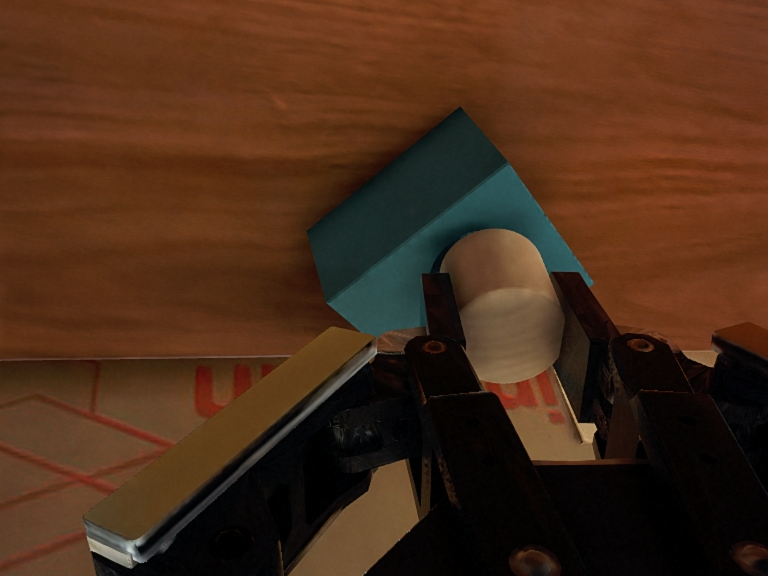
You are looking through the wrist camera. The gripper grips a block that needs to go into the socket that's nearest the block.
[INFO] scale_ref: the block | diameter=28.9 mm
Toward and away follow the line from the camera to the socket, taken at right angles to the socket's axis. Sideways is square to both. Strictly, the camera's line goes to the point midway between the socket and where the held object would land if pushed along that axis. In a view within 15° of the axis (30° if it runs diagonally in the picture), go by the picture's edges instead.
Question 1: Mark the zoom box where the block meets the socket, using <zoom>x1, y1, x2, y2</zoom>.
<zoom>370, 140, 610, 380</zoom>
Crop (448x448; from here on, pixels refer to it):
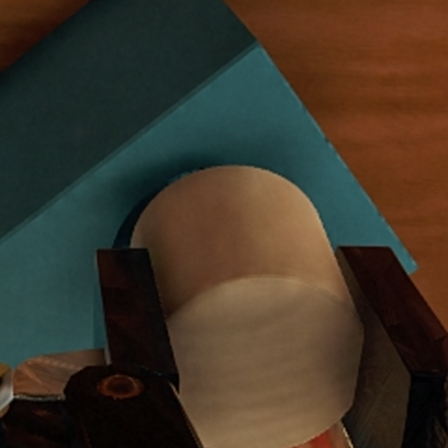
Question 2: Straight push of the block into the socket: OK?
No. Tilt the block's tail end 9° to the right and 11° further from the camera, pivoting on its leading end. Move the block 2.9 mm to the left and 5.0 mm further from the camera. Then guide it straight in.
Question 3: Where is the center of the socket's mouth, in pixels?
(203, 249)
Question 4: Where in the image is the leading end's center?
(225, 249)
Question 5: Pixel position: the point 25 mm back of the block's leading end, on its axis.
(252, 349)
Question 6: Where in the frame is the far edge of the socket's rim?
(240, 308)
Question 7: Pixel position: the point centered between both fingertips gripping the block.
(236, 310)
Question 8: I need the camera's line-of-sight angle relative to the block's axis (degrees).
33°
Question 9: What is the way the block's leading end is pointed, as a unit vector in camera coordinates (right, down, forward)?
[0.00, -0.54, 0.84]
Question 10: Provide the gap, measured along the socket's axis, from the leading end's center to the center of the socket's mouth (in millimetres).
8.3 mm
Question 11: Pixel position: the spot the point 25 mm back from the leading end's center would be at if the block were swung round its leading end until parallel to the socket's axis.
(293, 357)
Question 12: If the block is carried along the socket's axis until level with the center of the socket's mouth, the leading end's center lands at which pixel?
(206, 218)
